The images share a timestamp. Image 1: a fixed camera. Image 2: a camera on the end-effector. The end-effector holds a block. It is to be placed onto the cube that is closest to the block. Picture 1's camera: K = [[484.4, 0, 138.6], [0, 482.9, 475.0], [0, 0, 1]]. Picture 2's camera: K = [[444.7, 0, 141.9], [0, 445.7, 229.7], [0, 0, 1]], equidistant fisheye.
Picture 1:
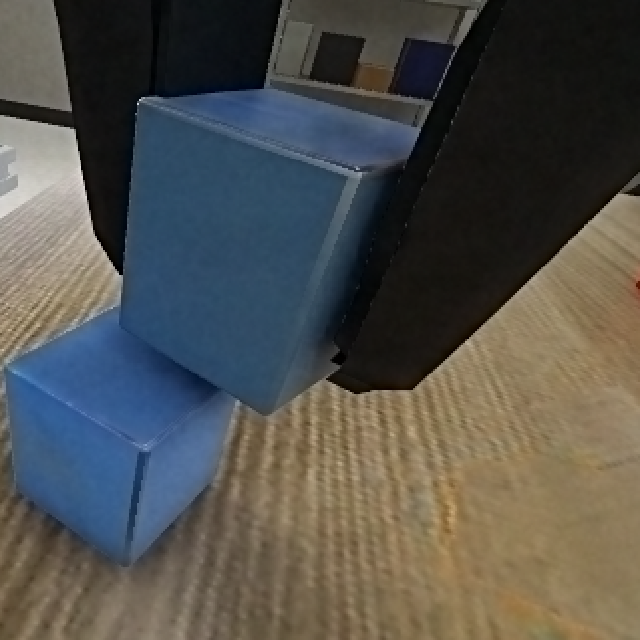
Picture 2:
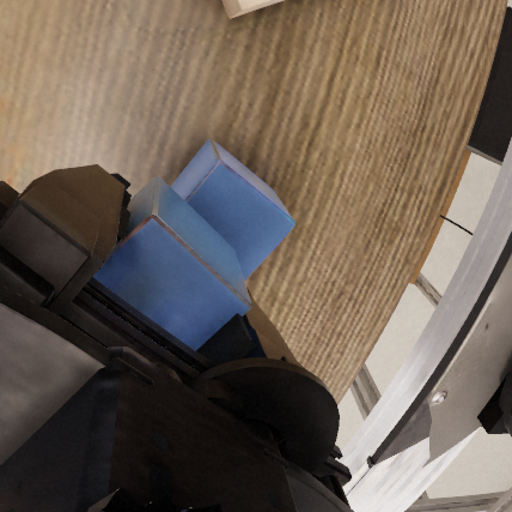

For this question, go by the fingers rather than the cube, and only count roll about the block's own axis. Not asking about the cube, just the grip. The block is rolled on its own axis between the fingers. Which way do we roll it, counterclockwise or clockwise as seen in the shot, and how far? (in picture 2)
Counterclockwise, 5°
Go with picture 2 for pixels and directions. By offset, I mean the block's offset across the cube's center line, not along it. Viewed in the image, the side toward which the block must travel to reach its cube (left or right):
Right
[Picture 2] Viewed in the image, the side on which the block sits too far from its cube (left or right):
Left
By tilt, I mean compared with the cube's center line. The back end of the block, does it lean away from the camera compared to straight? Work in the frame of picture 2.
No
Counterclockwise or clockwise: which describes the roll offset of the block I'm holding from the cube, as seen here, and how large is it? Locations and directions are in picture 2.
Clockwise, 7°.
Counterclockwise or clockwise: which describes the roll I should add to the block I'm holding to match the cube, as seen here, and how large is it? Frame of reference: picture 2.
Counterclockwise, 7°.
